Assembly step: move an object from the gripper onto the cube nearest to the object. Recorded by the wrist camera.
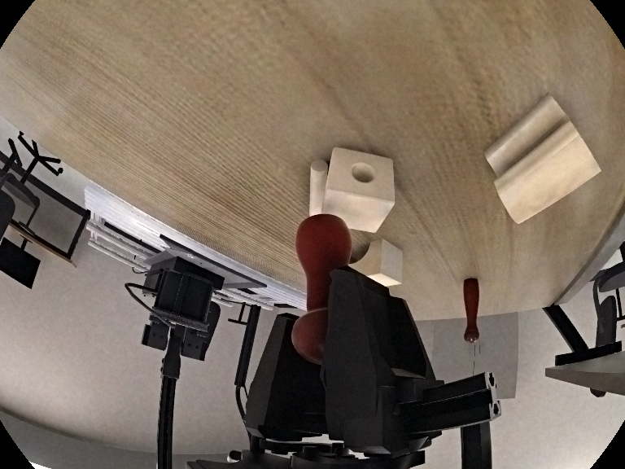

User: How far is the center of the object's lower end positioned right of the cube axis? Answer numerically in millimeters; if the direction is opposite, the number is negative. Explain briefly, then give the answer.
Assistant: Leading end at (322, 230), cube at (354, 215)
Gap along the axis ≈ 10.1 mm
Pushed straight on, it lands at (325, 211)
Its miss has a component of 28.9 px left
Scale that way ≈ 2.14 px/mm
Offset = 28.9 / 2.14 = 13.5 mm
=> -13.5

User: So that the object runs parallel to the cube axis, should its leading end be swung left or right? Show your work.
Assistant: Leading end at (322, 230)
30 mm back along its center line: (327, 290)
If it were straight, that would be at (311, 295)
The difference has a component of 16.2 px right
At about 2.55 px/mm, that's 16.2 / 2.55 = 6.4 mm
Its tail end leans asin(6.4 / 30) = 12° that way, so its leading end points left
=> Right

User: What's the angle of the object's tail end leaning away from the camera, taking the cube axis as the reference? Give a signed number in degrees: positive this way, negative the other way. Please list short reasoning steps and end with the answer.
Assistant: If it were straight, the object would be seen about 62° from end-on
It's seen about 50° from end-on
Its tail end leans 62 - 50 = 12° closer to the camera, so its leading end points farther from the camera
=> -12
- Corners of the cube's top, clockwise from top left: (326, 191), (394, 205), (375, 234), (319, 224)
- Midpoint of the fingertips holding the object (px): (332, 302)
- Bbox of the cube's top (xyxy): [319, 191, 394, 234]
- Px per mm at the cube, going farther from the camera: 1.1
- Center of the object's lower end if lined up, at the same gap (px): (352, 234)
